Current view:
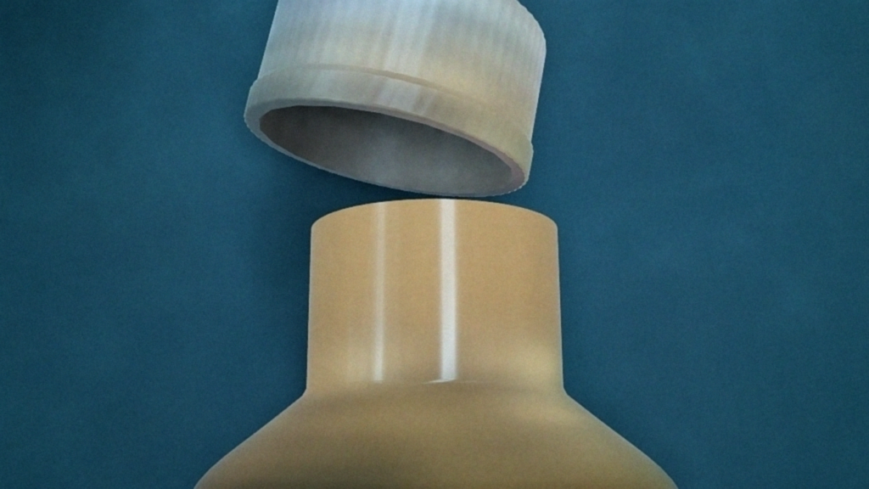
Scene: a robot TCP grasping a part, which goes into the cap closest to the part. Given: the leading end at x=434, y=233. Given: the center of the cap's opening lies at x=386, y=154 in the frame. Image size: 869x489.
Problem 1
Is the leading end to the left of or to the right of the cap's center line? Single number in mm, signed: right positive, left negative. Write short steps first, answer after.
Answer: Leading end at x=434, y=233, cap at x=386, y=154
Gap along the axis ≈ 10.3 mm
Pushed straight in, it lands at x=448, y=162
Its miss has a component of 63.1 px right
Scale that way ≈ 7.01 px/mm
Offset = 63.1 / 7.01 = 9.0 mm
So: +9.0
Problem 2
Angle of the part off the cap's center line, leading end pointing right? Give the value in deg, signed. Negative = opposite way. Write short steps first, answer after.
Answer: Leading end at x=434, y=233
20 mm back along its center line: x=434, y=377
If it were straight, that would be at x=404, y=375
The difference has a component of 29.0 px right
At about 7.41 px/mm, that's 29.0 / 7.41 = 3.9 mm
Its rear end leans asin(3.9 / 20) = 11° that way, so its leading end points left
So: -11
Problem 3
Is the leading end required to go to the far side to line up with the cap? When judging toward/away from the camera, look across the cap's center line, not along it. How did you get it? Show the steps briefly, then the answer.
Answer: Leading end at x=434, y=233, cap at x=386, y=154
Gap along the axis ≈ 10.3 mm
Pushed straight in, it lands at x=448, y=162
Its miss has a component of 5.1 px to the near side
Scale that way ≈ 1.85 px/mm
Offset = 5.1 / 1.85 = 2.8 mm
So: yes
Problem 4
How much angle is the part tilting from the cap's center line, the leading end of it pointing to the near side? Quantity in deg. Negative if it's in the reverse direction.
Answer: -4
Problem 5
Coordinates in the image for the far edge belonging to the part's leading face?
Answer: x=426, y=259
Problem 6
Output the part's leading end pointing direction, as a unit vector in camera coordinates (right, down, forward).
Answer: [0.00, -0.97, 0.23]
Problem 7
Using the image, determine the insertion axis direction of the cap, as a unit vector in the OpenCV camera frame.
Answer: [0.20, -0.96, 0.17]
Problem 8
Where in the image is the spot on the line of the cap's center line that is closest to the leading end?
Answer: x=371, y=223
